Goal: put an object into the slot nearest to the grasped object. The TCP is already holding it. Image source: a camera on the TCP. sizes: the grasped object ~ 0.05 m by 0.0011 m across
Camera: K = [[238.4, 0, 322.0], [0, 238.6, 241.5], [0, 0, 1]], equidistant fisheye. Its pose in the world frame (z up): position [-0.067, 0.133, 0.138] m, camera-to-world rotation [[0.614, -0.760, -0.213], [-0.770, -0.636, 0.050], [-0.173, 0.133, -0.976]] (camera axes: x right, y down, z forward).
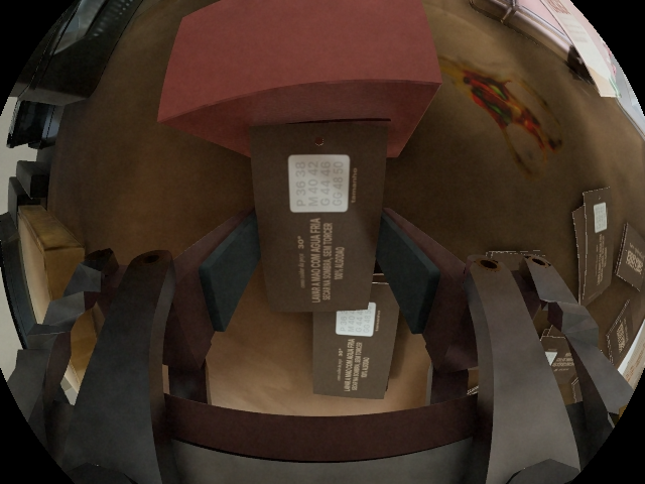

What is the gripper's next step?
Swing the object's back end 21° toward the viewer, pivoting on its leading end. Twist it 12° anticlockwise, as seen from its back end. Shift the object 0.7 mm to the left. Then push it straight in.
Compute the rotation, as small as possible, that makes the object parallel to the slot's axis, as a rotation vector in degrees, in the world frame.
[-13, 16, 4]
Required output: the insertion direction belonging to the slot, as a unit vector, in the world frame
[0.78, 0.63, 0.00]
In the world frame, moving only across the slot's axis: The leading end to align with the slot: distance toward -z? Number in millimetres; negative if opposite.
-0.3
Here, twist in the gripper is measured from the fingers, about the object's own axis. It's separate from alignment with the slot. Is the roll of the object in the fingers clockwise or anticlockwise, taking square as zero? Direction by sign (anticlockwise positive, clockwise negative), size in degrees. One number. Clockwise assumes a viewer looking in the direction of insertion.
-2
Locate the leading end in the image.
x=319, y=123
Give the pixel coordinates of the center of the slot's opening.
x=317, y=121
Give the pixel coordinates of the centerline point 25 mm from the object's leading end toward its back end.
x=318, y=189
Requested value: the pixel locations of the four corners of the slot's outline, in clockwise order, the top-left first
x=248, y=129, x=391, y=118, x=390, y=121, x=251, y=131
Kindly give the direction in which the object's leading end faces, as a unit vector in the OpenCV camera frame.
[0.01, -0.88, -0.47]
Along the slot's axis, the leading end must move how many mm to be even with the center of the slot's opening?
0.5 mm
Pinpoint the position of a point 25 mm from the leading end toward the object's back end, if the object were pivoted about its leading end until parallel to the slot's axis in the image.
x=319, y=192
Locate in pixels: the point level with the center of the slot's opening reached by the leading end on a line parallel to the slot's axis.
x=319, y=122
